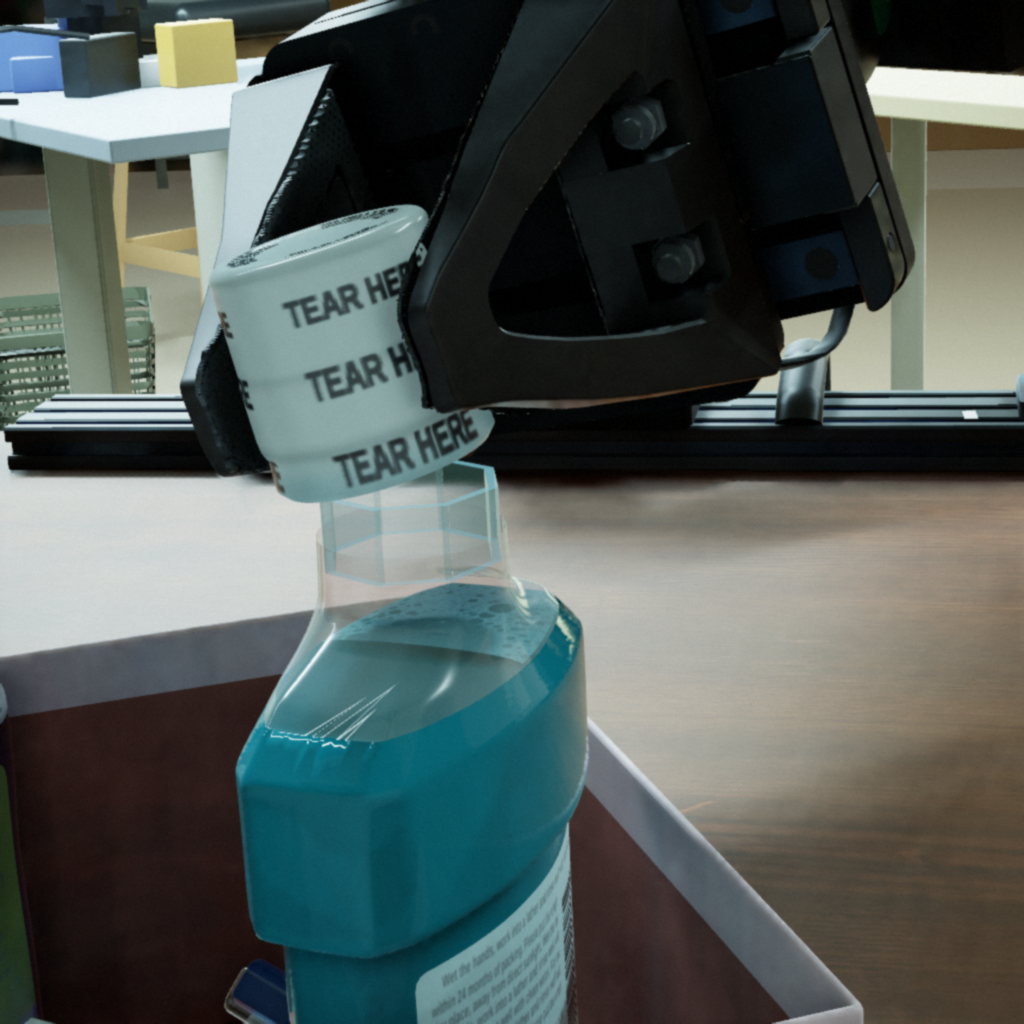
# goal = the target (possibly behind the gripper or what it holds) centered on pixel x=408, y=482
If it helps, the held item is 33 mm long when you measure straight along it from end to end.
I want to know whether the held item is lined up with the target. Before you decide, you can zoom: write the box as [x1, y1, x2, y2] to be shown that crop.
[200, 190, 590, 580]
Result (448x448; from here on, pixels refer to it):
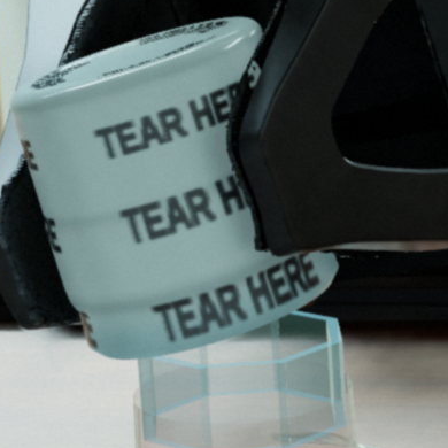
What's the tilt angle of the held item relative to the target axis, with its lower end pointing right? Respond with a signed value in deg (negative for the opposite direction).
14
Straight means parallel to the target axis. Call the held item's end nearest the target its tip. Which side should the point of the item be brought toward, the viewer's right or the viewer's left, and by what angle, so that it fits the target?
The viewer's left, 14°
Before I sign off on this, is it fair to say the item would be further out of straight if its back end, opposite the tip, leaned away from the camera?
Yes
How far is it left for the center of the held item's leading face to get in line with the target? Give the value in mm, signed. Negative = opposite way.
-2.6
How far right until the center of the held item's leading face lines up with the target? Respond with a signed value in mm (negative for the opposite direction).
2.6
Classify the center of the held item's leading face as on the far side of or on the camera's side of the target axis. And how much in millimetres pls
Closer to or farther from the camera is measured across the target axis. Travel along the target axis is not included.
2.6 mm to the camera's side
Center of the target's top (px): [239, 336]
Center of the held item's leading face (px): [215, 312]
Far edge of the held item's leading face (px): [215, 282]
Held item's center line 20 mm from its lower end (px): [164, 156]
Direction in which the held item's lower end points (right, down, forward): [0.29, 0.92, 0.26]
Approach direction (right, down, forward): [0.05, 0.95, 0.29]
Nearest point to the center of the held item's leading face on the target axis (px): [237, 305]
